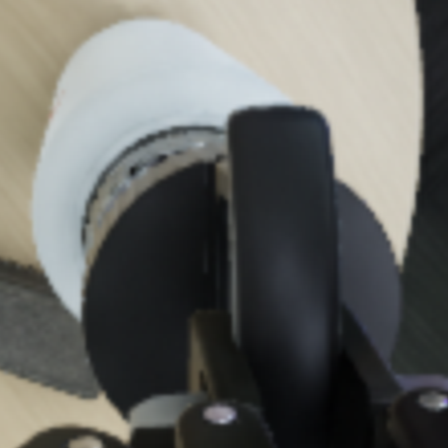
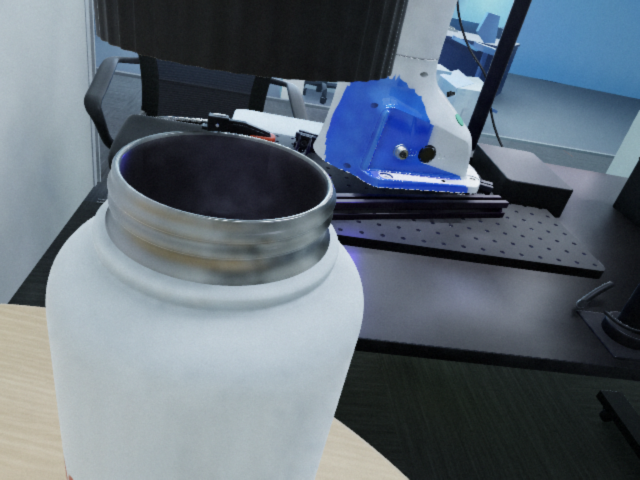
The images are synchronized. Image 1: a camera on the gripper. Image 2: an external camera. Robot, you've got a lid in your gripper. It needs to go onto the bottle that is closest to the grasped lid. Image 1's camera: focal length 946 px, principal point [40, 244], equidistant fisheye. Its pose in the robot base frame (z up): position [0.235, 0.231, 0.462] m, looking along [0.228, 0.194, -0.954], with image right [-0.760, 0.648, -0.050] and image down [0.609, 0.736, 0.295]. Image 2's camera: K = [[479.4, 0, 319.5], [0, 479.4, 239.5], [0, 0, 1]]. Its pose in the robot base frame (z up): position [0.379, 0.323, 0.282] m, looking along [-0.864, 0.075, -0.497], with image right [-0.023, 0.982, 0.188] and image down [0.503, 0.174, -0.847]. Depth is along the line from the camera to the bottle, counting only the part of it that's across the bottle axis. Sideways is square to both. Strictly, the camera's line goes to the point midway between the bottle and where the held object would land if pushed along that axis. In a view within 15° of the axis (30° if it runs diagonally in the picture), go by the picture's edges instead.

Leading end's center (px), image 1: [232, 289]
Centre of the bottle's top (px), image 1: [200, 252]
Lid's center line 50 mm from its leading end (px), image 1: [272, 367]
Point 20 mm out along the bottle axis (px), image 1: [209, 278]
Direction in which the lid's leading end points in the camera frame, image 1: [0.05, -0.23, 0.97]
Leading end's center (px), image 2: [251, 50]
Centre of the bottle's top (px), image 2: [229, 168]
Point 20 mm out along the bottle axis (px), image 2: [236, 92]
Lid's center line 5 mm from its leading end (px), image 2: [253, 28]
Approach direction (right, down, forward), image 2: [-0.19, 0.85, 0.50]
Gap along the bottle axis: 29.8 mm
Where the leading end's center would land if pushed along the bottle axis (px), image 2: [238, 164]
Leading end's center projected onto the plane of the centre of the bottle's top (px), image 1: [215, 249]
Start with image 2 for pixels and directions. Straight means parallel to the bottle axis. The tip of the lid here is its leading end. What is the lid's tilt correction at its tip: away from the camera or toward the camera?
The tip needs 3° away from the camera.
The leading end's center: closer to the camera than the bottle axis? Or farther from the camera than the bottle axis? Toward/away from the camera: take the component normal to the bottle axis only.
Farther
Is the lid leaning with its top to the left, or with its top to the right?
Top to the left
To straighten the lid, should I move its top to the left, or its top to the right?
Top to the right
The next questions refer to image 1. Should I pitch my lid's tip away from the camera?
No.
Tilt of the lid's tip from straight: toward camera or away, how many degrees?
Away, 3°
